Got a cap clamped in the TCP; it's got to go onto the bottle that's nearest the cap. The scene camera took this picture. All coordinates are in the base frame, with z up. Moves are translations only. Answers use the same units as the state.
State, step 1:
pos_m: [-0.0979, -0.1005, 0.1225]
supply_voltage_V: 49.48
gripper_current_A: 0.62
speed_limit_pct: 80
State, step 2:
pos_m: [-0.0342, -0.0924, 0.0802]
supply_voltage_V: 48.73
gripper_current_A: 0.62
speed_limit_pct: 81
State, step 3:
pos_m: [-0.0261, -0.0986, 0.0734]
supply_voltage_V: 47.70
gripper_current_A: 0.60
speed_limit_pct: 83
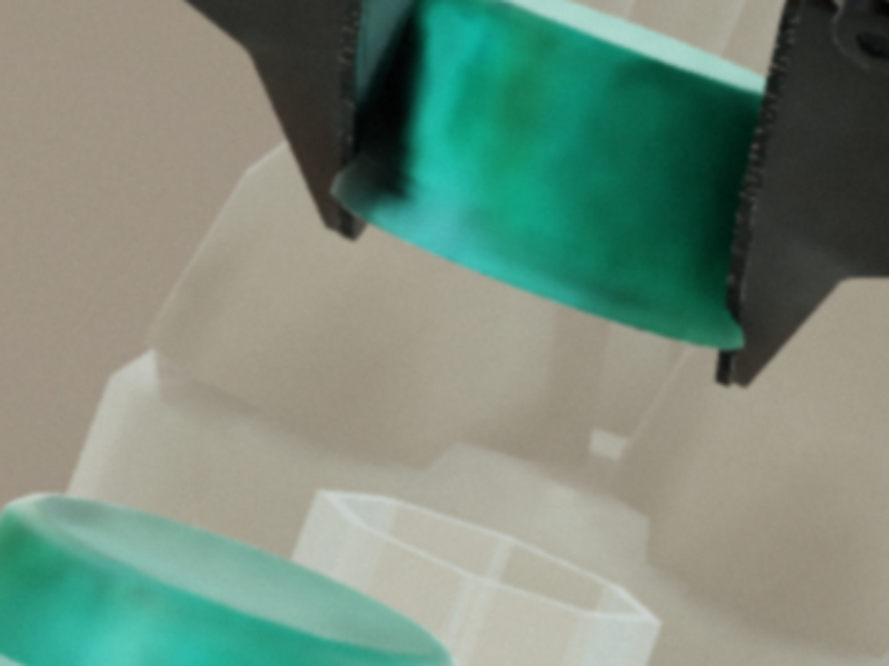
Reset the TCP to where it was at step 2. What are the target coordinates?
[-0.0342, -0.0924, 0.0802]
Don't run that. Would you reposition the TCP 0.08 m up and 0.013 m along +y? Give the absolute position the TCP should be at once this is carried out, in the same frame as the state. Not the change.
[-0.0261, -0.0856, 0.1534]
